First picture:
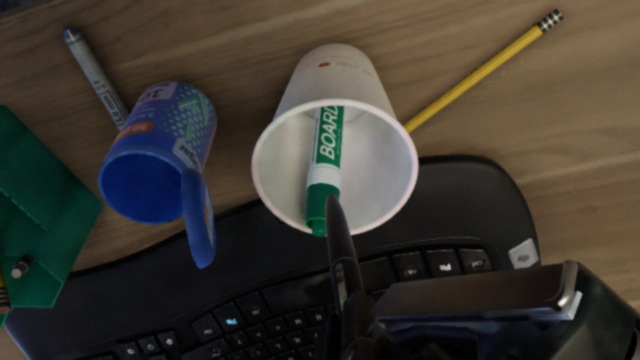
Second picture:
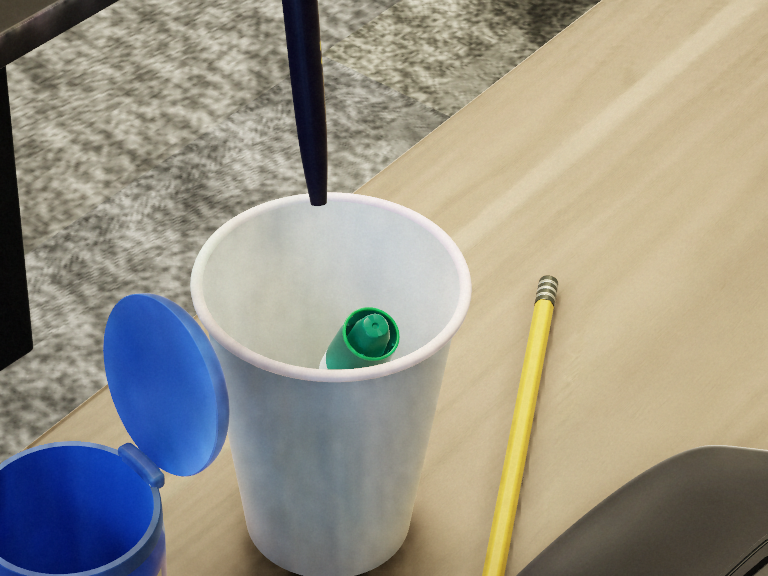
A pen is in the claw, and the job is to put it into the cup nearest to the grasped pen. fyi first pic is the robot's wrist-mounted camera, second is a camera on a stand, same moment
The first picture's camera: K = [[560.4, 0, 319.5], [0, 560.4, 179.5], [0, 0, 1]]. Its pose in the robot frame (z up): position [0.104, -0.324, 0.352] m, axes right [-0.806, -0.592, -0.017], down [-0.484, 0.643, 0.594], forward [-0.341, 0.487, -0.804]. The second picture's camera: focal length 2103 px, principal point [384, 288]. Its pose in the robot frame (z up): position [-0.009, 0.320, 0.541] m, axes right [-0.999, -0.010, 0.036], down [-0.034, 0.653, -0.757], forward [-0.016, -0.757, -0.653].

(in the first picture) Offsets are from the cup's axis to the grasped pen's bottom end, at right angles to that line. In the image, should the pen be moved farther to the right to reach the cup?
Yes
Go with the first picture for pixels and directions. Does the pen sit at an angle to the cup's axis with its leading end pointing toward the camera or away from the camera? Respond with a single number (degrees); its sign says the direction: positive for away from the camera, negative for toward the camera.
16
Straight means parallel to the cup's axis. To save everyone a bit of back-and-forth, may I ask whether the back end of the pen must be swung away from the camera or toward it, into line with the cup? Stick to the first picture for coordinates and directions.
Away
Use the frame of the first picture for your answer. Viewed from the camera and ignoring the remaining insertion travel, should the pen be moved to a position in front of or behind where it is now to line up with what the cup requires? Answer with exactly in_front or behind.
behind
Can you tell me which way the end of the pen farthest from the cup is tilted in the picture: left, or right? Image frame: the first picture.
Right
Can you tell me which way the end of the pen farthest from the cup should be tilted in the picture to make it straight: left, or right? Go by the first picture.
Left
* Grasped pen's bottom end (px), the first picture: [331, 198]
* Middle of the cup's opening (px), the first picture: [334, 174]
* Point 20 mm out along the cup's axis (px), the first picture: [334, 197]
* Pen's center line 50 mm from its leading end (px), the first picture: [340, 244]
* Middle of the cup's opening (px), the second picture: [332, 279]
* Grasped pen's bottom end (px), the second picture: [318, 202]
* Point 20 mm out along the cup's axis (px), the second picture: [333, 230]
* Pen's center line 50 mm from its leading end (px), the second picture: [304, 49]
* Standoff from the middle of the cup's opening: 28 mm
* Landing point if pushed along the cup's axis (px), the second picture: [317, 271]
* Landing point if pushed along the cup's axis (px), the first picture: [331, 165]
